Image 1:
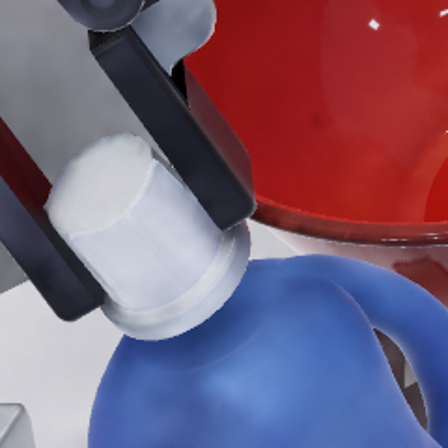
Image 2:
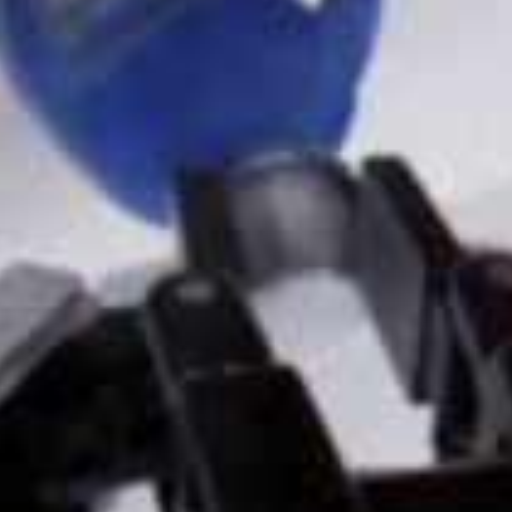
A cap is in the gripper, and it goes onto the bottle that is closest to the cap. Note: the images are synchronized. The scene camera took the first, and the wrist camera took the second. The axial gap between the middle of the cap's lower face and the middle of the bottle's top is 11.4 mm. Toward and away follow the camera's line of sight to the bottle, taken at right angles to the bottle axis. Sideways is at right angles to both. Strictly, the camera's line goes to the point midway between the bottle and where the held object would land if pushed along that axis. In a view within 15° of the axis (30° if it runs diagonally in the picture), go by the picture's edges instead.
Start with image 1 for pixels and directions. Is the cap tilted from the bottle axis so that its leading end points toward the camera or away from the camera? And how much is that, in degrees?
Away, 7°

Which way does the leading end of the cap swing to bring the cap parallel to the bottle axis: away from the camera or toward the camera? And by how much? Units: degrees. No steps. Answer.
Toward, 7°

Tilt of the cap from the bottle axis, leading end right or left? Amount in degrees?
Right, 14°

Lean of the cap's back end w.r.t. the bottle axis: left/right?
Left

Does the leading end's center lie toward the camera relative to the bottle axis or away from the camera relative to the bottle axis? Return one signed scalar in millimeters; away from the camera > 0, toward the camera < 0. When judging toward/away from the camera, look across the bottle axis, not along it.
-2.3

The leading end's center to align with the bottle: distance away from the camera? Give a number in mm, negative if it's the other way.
2.3

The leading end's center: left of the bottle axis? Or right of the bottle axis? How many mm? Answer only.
Right, 0.3 mm
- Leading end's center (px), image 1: (180, 272)
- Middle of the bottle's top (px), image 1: (200, 319)
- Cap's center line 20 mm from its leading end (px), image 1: (112, 197)
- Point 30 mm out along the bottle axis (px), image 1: (133, 173)
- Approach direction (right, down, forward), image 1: [0.32, 0.76, 0.57]
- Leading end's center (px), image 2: (279, 203)
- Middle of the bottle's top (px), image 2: (252, 156)
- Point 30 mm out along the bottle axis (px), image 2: (323, 258)
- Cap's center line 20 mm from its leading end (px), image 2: (297, 295)
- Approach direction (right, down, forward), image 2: [-0.21, -0.46, 0.86]
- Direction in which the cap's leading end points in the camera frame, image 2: [0.01, -0.61, 0.79]
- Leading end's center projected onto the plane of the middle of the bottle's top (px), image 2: (254, 168)
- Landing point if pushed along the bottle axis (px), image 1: (205, 326)

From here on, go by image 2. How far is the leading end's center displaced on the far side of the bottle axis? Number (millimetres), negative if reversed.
2.2
